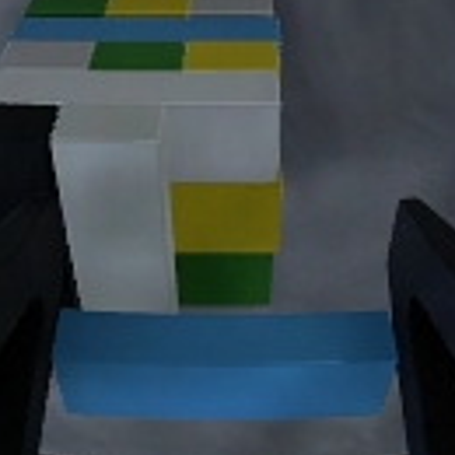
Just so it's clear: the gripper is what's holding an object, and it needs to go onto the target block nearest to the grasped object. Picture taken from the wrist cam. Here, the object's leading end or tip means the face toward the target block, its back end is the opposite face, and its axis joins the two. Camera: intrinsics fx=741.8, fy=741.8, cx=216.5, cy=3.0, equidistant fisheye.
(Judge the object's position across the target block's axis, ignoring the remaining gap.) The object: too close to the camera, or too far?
Too far
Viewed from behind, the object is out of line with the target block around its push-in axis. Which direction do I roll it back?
Counterclockwise
